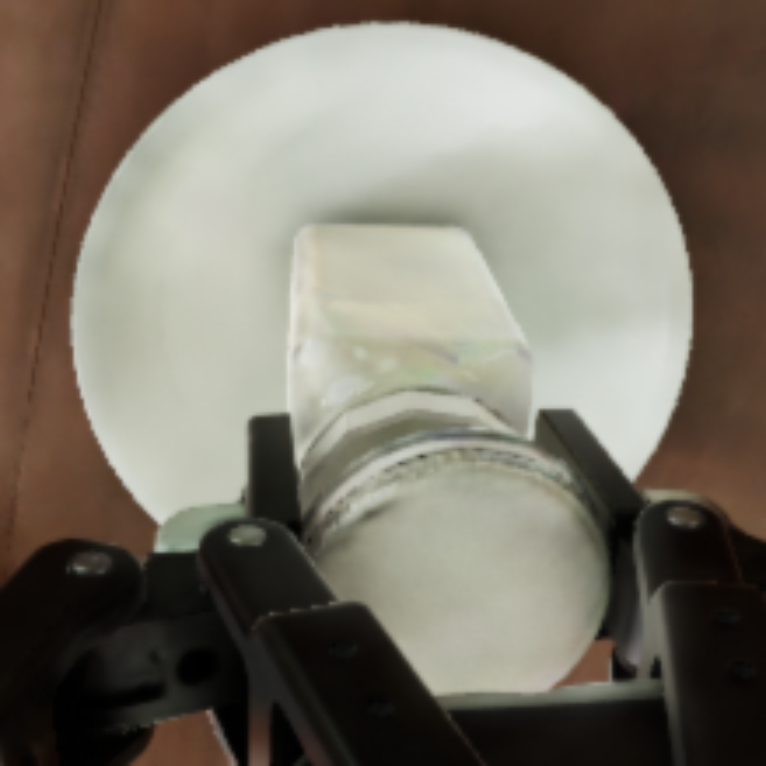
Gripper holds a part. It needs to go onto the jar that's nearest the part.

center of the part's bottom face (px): [446, 569]
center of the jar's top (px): [418, 521]
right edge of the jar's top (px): [539, 496]
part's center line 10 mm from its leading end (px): [458, 609]
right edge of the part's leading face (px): [599, 531]
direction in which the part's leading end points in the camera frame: [0.00, -0.32, 0.95]
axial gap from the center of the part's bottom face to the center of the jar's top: 17.4 mm
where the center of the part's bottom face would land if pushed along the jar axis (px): [433, 506]
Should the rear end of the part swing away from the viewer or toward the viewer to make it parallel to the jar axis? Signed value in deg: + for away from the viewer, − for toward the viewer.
1
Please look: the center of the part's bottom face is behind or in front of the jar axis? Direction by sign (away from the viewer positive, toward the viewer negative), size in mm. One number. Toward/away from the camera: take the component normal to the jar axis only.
-2.1
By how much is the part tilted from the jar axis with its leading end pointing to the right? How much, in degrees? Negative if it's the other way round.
-3
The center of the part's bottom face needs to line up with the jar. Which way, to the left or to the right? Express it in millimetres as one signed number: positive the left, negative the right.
2.7
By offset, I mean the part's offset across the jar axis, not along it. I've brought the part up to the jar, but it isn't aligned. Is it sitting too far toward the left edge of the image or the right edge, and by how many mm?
The right edge, 2.7 mm
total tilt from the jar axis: 3°
